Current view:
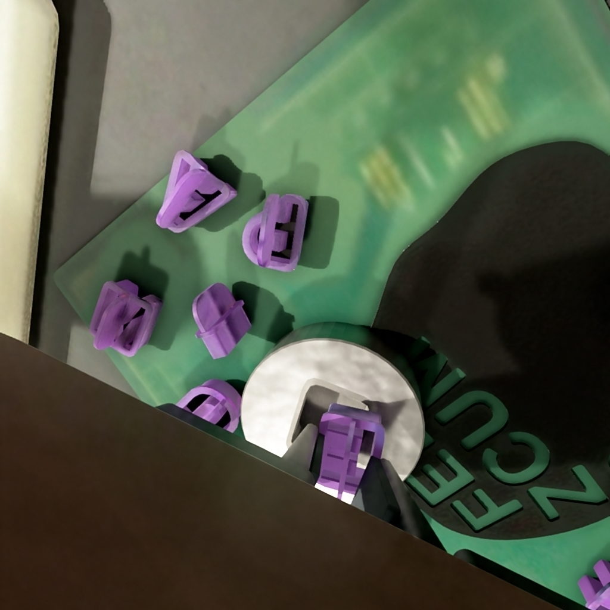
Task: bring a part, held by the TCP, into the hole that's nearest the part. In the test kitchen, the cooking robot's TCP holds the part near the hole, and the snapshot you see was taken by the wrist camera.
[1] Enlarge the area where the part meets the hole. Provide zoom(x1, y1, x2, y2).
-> zoom(260, 360, 470, 570)
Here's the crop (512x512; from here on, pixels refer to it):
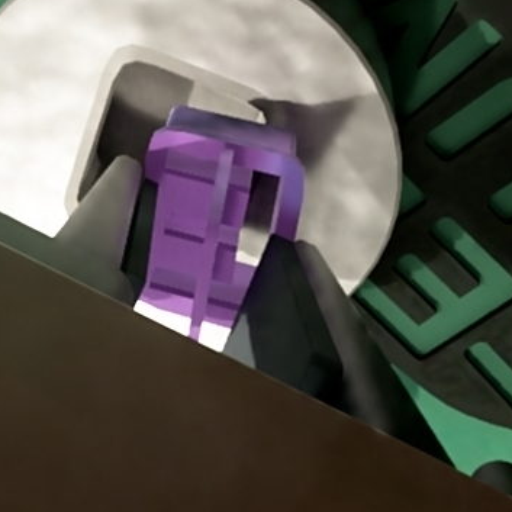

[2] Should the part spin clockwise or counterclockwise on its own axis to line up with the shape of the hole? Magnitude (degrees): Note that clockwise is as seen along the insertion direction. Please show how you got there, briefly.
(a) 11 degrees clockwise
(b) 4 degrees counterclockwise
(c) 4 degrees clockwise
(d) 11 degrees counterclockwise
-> Across its leading end, its midline runs from (160, 176) to (283, 205)
Matched to the hole, that would run from (163, 165) to (280, 215)
So it's rolled about 11° counterclockwise
Final answer: a

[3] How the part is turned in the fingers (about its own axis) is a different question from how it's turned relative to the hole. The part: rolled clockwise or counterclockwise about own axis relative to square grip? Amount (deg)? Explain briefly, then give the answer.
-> Across its leading end, its midline runs from (160, 176) to (283, 205)
Square in the fingers, that would run from (164, 163) to (279, 218)
So it's rolled about 14° counterclockwise
Final answer: Counterclockwise, 14 degrees

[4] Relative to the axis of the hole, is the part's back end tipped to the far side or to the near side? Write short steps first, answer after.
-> If it were straight, the part would be seen about 34° from end-on
It's seen about 30° from end-on
Its back end leans 34 - 30 = 4° to the near side, so its leading end points to the far side
Final answer: Near side
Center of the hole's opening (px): (166, 162)
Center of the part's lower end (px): (221, 190)
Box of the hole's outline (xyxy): [66, 52, 274, 268]
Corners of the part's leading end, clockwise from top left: (172, 102), (298, 131), (269, 277), (149, 246)
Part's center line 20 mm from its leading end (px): (205, 270)
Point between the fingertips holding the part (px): (185, 279)
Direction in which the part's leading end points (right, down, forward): [0.21, -0.18, 0.96]
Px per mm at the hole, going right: 6.6
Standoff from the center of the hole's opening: 3.5 mm
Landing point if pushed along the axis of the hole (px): (223, 177)
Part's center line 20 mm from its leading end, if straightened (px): (205, 281)
